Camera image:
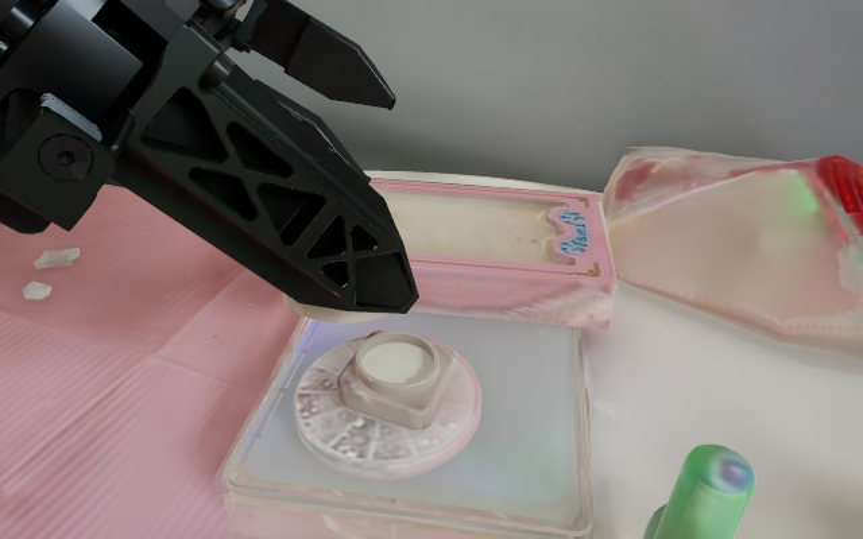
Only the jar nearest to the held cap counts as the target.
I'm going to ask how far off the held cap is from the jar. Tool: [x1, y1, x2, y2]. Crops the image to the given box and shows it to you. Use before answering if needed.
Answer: [200, 179, 560, 539]
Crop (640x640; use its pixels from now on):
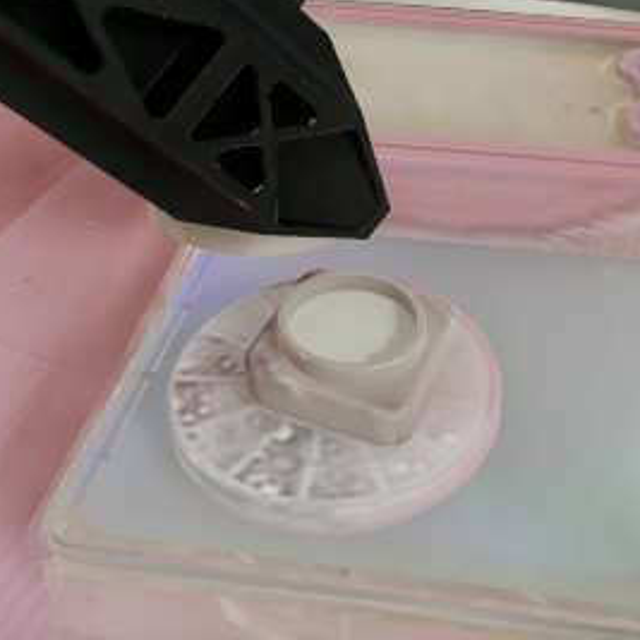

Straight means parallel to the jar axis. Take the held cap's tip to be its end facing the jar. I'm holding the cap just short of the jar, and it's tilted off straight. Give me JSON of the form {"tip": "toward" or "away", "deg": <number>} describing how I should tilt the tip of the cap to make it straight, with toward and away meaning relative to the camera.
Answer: {"tip": "away", "deg": 11}

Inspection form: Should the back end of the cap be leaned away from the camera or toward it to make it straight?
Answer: The back end should be leaned 11° toward the camera.

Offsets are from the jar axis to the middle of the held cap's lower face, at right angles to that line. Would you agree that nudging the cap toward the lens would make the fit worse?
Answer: Yes

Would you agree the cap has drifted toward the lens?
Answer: Yes

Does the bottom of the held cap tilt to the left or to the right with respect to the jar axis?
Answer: Left

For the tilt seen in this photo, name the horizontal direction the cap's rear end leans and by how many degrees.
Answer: Right, 4°

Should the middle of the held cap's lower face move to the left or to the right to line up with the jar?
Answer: Right

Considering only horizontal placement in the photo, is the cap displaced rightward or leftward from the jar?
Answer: It's displaced leftward.
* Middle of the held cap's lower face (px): [252, 208]
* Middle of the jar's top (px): [352, 316]
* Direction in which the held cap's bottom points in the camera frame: [-0.07, 0.92, 0.38]
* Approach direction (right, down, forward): [-0.02, 0.83, 0.56]
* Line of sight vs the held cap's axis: 65°
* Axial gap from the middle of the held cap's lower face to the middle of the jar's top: 30.5 mm
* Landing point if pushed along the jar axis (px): [263, 359]
